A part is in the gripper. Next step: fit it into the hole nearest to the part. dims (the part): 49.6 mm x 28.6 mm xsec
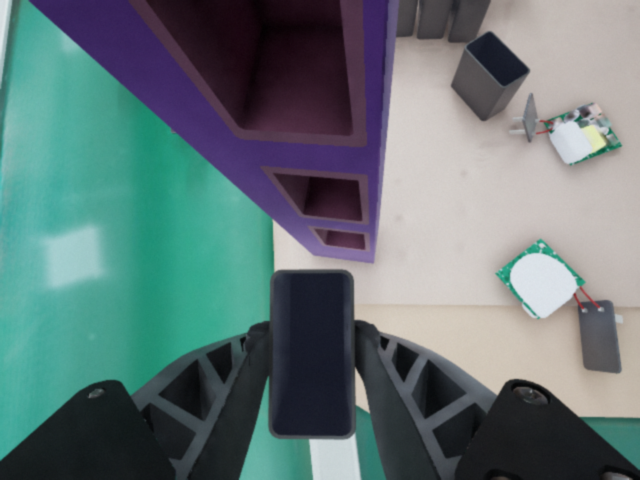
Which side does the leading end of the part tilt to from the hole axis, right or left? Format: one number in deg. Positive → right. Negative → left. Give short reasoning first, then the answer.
Leading end at x=314, y=269
50 mm back along its center line: x=315, y=394
If it were straight, that would be at x=294, y=396
The difference has a component of 20.7 px right
At about 2.52 px/mm, that's 20.7 / 2.52 = 8.2 mm
Its tail end leans asin(8.2 / 50) = 9° that way, so its leading end points left
Answer: -9

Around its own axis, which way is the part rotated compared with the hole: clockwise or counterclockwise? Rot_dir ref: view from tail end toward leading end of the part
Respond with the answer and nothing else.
Clockwise

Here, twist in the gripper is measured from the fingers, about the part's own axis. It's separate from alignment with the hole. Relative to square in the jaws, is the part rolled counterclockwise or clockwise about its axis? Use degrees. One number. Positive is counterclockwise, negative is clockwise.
1

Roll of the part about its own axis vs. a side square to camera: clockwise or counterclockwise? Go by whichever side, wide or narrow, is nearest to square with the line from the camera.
Counterclockwise

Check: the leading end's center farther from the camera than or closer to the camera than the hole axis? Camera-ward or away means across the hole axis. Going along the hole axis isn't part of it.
Farther

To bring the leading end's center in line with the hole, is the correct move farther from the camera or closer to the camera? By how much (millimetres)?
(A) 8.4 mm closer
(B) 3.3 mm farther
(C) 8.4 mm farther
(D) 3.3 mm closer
D

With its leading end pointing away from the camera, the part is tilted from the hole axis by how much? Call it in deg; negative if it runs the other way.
-5

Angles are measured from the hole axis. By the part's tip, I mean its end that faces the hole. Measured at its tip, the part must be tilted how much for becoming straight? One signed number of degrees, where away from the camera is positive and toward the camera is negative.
+5°

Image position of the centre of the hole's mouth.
x=325, y=201

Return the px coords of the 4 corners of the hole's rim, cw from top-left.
x=272, y=173, x=358, y=180, x=362, y=221, x=303, y=214

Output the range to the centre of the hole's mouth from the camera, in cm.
13.3 cm

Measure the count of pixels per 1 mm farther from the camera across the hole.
0.7

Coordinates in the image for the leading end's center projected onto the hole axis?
x=314, y=268

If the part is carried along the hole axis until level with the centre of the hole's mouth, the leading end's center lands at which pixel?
x=325, y=203
